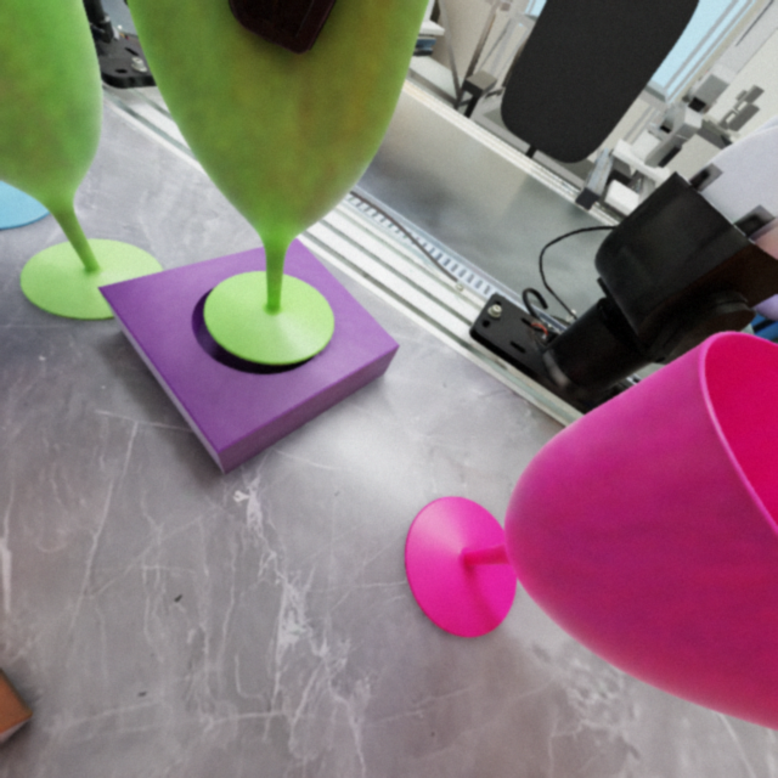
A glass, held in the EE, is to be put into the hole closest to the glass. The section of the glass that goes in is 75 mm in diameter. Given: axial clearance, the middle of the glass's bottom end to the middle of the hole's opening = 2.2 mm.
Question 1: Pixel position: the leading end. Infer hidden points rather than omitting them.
(273, 315)
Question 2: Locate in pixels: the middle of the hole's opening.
(263, 322)
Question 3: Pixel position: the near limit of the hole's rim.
(262, 374)
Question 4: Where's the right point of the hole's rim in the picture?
(325, 326)
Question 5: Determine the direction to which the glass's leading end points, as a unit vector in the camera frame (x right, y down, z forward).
[-0.31, 0.51, 0.80]
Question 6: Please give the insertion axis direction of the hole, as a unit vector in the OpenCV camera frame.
[-0.31, 0.50, 0.81]
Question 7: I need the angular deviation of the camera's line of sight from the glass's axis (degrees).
43°
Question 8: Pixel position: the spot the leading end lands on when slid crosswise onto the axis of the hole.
(263, 319)
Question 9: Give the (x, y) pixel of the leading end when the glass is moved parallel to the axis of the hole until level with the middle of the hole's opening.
(273, 318)
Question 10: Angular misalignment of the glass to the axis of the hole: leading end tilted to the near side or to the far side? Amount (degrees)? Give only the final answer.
Near side, 1°
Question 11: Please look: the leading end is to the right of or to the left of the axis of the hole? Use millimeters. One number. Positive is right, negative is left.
5.7
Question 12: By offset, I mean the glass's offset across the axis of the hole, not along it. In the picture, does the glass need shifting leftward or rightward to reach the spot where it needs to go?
It needs shifting leftward.
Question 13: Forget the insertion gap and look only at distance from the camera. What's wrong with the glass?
Too far from the camera.
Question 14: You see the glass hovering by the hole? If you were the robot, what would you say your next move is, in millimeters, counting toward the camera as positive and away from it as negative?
+3.8 mm
